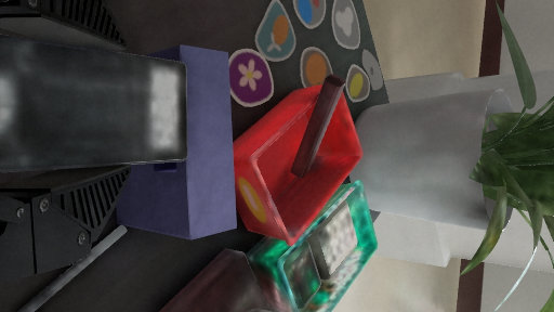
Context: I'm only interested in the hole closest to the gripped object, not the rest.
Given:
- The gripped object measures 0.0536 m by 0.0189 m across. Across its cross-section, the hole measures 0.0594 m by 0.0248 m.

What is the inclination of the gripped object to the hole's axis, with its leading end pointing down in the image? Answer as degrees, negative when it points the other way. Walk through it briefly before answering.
Leading end at [179, 111]
50 mm back along its center line: [89, 108]
If it were straight, that would be at [89, 110]
The difference has a component of 2.4 px up in the image
At about 2.16 px/mm, that's 2.4 / 2.16 = 1.1 mm
Its rear end leans asin(1.1 / 50) = 1° that way, so its leading end points down in the image
Final answer: +1
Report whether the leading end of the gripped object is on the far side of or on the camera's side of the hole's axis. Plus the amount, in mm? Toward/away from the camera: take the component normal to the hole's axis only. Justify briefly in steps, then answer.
Leading end at [179, 111], hole at [162, 123]
Gap along the axis ≈ 5.2 mm
Pushed straight in, it lands at [187, 112]
Its miss has a component of 24.9 px towards the camera
Scale that way ≈ 1.0 px/mm
Offset = 24.9 / 1.0 = 24.9 mm
Final answer: Camera's side, 24.9 mm
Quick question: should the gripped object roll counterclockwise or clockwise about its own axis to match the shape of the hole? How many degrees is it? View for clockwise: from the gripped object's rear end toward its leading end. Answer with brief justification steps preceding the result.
Across its leading end, its midline runs from [178, 159] to [179, 64]
Matched to the hole, that would run from [180, 159] to [177, 64]
So it's rolled about 5° clockwise
Final answer: Counterclockwise, 5°
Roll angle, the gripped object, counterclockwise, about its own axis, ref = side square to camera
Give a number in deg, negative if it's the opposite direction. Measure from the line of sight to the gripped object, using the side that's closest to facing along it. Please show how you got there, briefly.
Across its leading end, its midline runs from [178, 159] to [179, 64]
Square to the camera, that would run from [178, 159] to [180, 63]
So it's rolled about 1° counterclockwise
Final answer: +1
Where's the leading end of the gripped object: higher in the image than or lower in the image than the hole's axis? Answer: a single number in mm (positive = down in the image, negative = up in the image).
-6.5
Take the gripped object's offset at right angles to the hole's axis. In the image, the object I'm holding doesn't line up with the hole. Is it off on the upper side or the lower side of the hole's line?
upper
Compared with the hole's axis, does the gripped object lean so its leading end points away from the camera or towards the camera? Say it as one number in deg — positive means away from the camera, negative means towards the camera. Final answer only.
0
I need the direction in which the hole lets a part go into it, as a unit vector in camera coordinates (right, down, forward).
[0.66, -0.06, 0.75]
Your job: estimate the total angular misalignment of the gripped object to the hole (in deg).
1°
